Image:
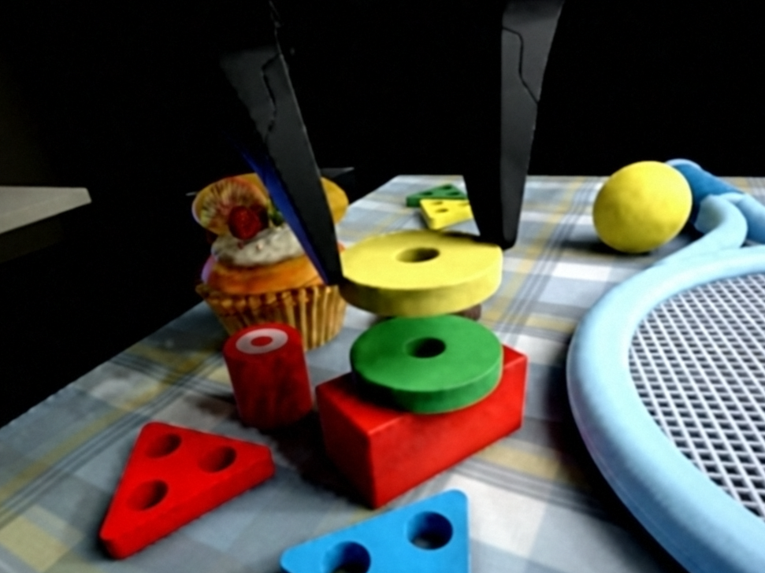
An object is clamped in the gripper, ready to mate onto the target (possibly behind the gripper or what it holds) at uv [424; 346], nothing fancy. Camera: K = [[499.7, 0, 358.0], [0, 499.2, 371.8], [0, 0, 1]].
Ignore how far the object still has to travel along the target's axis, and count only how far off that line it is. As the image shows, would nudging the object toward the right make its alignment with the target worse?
No

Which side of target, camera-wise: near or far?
Far.

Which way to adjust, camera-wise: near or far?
Near.

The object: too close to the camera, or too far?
Too far
